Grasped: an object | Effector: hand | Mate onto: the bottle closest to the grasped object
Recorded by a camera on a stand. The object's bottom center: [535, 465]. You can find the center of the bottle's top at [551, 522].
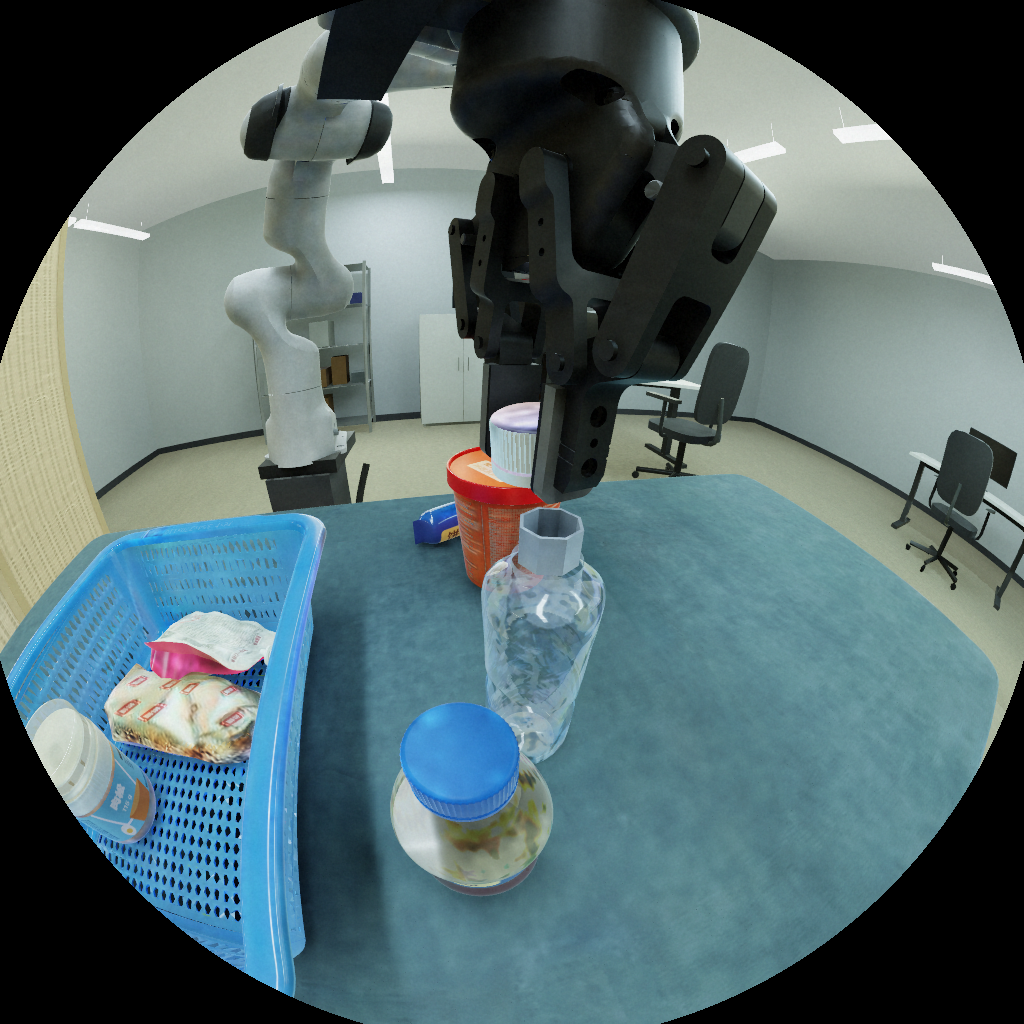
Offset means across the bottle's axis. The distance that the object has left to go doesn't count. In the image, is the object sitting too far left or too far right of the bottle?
Left

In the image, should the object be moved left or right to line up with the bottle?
Right

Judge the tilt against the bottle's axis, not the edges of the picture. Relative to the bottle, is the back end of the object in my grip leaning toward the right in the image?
No

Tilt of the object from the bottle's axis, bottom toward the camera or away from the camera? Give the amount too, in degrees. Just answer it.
8.0 deg away

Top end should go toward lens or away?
away

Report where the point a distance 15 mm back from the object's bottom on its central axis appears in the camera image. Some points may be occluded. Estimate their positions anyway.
[534, 428]

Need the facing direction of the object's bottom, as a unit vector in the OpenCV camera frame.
[0.05, 0.81, 0.58]

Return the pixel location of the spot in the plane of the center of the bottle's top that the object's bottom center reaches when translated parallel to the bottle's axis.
[531, 520]
